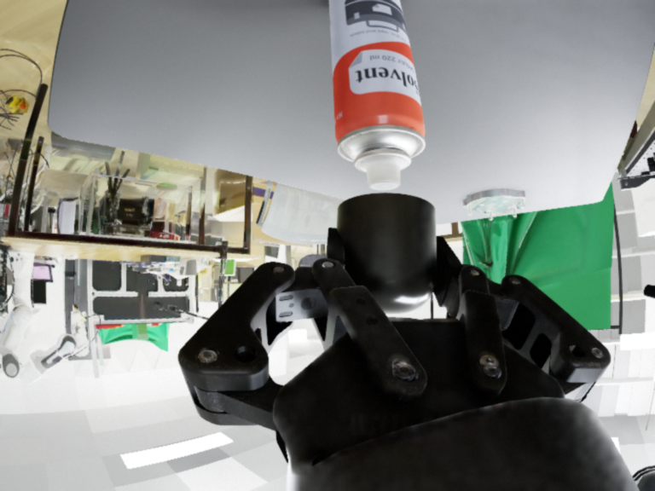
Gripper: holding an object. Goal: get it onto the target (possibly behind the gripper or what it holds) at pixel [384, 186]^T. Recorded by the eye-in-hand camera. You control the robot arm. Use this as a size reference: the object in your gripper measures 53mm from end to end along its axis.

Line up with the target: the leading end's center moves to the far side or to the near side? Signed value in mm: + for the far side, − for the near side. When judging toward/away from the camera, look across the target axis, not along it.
3.8

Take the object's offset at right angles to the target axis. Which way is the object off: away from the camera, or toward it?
toward

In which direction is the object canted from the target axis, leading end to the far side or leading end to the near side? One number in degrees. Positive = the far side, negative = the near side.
8.0

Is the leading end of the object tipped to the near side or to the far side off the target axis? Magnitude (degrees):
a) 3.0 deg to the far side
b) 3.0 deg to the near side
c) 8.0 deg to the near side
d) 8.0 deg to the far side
d

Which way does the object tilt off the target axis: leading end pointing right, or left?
Right

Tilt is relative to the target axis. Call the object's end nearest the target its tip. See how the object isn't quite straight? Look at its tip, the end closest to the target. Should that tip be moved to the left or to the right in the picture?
Left
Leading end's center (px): [386, 211]
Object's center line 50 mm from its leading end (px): [384, 307]
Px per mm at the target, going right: 1.8
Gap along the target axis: 15.2 mm
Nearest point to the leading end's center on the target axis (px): [386, 213]
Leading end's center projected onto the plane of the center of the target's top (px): [384, 184]
